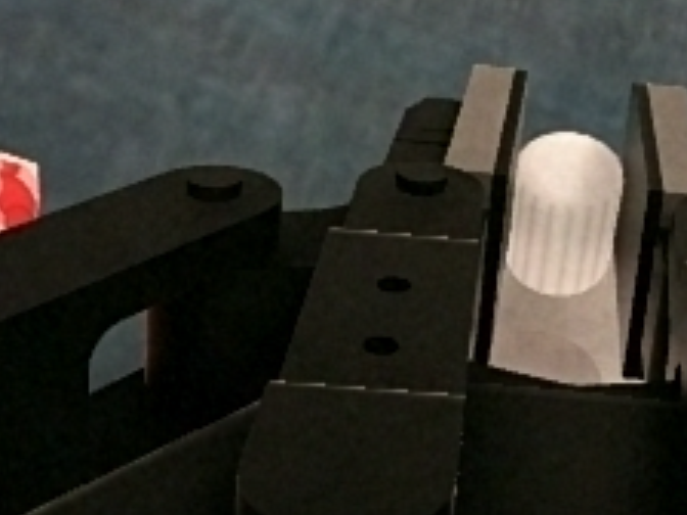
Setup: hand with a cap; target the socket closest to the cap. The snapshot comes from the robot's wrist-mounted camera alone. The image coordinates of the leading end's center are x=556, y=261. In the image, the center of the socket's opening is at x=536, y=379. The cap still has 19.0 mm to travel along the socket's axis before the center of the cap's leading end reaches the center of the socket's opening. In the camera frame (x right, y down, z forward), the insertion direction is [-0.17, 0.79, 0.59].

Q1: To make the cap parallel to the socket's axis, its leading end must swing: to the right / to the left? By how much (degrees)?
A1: left, 1.0°

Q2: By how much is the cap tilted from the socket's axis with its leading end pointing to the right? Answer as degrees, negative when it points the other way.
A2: 1.0

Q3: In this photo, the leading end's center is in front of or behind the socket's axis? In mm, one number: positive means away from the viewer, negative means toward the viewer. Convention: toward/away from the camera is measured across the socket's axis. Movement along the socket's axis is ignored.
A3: 3.8

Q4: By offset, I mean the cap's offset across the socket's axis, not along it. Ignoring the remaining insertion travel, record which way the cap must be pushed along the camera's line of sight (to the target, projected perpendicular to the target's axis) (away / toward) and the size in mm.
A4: Toward, 3.8 mm

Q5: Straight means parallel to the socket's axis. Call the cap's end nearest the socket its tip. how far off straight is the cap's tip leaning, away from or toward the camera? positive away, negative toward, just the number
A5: +6.4°

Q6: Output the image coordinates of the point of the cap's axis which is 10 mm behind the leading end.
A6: x=563, y=210

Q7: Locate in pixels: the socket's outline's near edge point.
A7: x=527, y=431

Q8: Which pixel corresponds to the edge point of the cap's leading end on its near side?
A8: x=549, y=300

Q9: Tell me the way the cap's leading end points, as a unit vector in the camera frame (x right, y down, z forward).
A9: [-0.14, 0.72, 0.68]

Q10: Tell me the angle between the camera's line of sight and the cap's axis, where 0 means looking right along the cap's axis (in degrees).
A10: 40.9°

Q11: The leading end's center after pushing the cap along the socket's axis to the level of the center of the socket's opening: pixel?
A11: x=538, y=359

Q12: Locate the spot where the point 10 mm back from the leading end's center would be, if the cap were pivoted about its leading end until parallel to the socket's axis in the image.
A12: x=566, y=204

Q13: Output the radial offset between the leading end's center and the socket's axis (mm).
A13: 3.8 mm
